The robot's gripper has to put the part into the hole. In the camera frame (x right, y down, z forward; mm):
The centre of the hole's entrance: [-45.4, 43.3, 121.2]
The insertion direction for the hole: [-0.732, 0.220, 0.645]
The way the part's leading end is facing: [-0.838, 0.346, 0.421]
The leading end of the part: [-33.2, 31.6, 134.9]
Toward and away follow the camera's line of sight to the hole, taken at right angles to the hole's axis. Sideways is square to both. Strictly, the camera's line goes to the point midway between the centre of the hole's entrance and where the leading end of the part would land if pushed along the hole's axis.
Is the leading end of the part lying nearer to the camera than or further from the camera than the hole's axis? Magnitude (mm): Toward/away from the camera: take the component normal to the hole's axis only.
16.3 mm further

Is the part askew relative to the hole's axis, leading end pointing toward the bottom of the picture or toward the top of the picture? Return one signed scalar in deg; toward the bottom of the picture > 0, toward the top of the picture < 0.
+10

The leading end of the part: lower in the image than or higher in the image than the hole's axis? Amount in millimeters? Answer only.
14.2 mm higher

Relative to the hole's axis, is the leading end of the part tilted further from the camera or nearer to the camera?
Nearer
